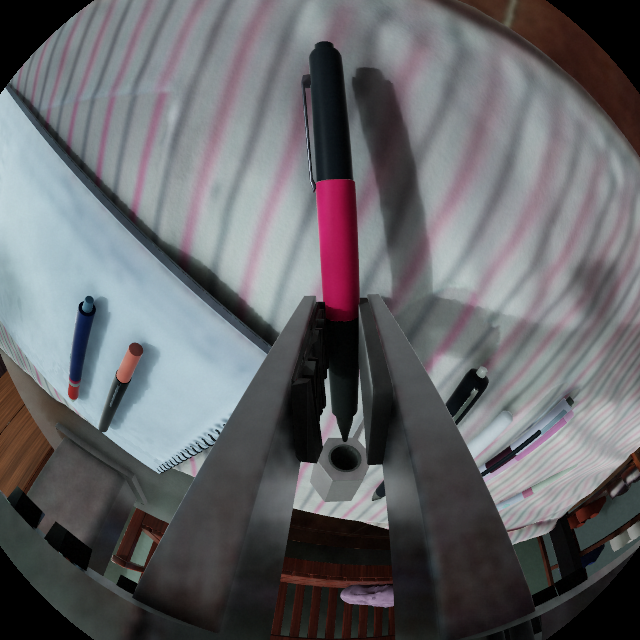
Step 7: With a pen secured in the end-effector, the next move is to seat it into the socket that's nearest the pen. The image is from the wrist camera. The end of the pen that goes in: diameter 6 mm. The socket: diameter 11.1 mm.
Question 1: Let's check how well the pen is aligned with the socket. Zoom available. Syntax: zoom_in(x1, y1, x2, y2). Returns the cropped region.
zoom_in(280, 380, 410, 510)
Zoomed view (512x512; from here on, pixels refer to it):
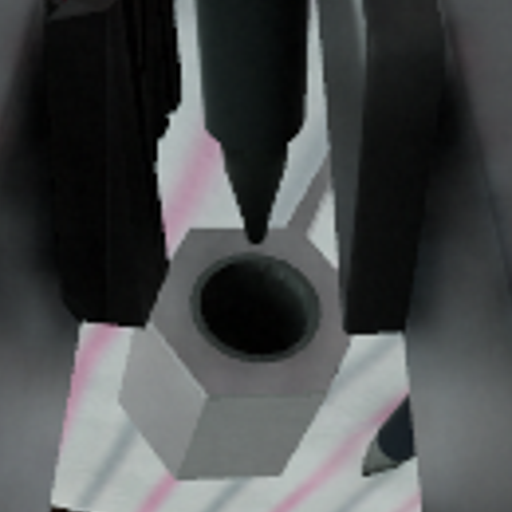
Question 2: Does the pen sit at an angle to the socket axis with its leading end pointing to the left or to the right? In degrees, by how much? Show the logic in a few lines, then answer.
Leading end at (256, 237)
20 mm back along its center line: (253, 86)
If it were straight, that would be at (296, 110)
The difference has a component of 48.8 px to the left
At about 11.21 px/mm, that's 48.8 / 11.21 = 4.4 mm
Its tail end leans asin(4.4 / 20) = 13° that way, so its leading end points to the right
=> Right, 13°
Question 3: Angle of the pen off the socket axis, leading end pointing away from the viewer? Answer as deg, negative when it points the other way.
-5
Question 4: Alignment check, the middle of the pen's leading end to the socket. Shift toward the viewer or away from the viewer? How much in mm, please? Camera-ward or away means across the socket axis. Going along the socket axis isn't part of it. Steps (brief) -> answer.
Leading end at (256, 237), socket at (256, 306)
Gap along the axis ≈ 2.1 mm
Pushed straight in, it lands at (252, 248)
Its miss has a component of 54.8 px away from the viewer
Scale that way ≈ 8.07 px/mm
Offset = 54.8 / 8.07 = 6.8 mm
=> Toward, 6.8 mm
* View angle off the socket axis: 33°
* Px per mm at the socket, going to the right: 10.2
